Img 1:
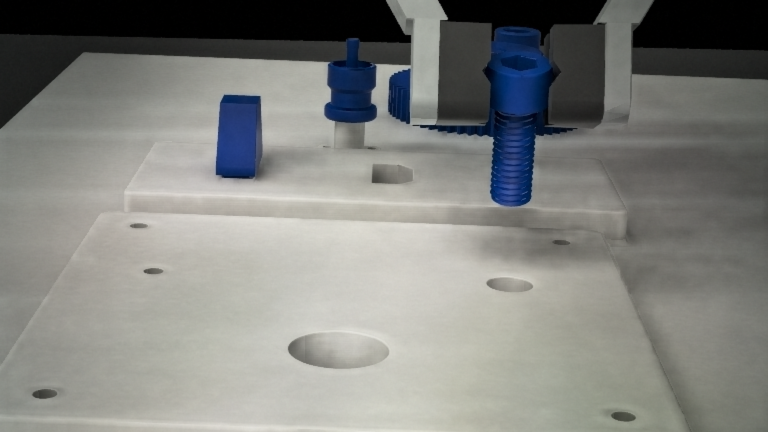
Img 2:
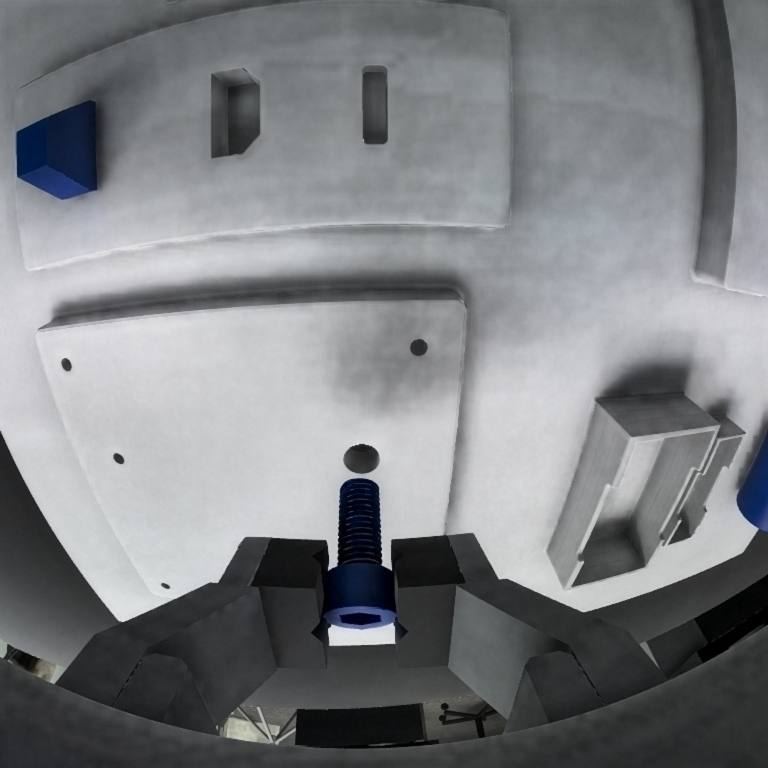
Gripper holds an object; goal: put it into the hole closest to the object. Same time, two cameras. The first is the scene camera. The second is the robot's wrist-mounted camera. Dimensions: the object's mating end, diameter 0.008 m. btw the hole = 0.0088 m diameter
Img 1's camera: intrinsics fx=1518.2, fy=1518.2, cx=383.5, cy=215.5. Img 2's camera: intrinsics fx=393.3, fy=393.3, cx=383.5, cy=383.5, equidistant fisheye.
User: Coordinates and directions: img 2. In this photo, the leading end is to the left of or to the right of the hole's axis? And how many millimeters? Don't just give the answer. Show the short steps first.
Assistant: Leading end at [359, 488], hole at [361, 459]
Gap along the axis ≈ 16.3 mm
Pushed straight in, it lands at [358, 443]
Its miss has a component of 2.7 px to the left
Scale that way ≈ 4.1 px/mm
Offset = 2.7 / 4.1 = 0.7 mm
Answer: 0.7 mm left

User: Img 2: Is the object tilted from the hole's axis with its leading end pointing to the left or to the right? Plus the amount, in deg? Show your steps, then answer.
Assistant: Leading end at [359, 488]
20 mm back along its center line: [360, 576]
If it were straight, that would be at [361, 564]
The difference has a component of 1.6 px to the left
At about 5.84 px/mm, that's 1.6 / 5.84 = 0.3 mm
Its back end leans asin(0.3 / 20) = 1° that way, so its leading end points to the right
Answer: 1 deg right

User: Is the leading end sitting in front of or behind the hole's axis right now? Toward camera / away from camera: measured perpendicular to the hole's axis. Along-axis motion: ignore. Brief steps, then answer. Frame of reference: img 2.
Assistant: Img 2: leading end at [359, 488], hole at [361, 459]
Img 1: leading end at [510, 197], hole at [509, 284]
Let g be the gap along the axis, d the offset away from img 2's camera, and s the offset to the right in img 2
s ≈ -0.7 mm
In img 2 it looks 6.0 mm out along the axis: 0.6 g + 0.8 d = 6.0
In img 1 it looks 17.0 mm out along the axis: 0.95 g - 0.32 d + 0.02 s = 17.0
Solving: g = 16.3 mm, d = -4.7 mm
Answer: In front

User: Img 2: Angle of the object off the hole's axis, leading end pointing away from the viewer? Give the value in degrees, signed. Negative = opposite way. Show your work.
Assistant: Leading end at [359, 488]
20 mm back along its center line: [360, 576]
If it were straight, that would be at [361, 564]
The difference has a component of 13.2 px away from the viewer
At about 3.36 px/mm, that's 13.2 / 3.36 = 3.9 mm
Its back end leans asin(3.9 / 20) = 11° that way, so its leading end points toward the viewer
Answer: -11
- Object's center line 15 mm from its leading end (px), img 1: [515, 127]
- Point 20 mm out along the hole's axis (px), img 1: [516, 185]
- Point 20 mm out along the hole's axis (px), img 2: [363, 517]
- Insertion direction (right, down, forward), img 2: [-0.06, -0.44, 0.90]
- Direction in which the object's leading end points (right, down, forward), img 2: [-0.04, -0.61, 0.79]
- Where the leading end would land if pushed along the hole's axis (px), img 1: [505, 275]

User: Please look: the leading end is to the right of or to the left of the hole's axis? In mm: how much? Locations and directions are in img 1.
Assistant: 1.0 mm left
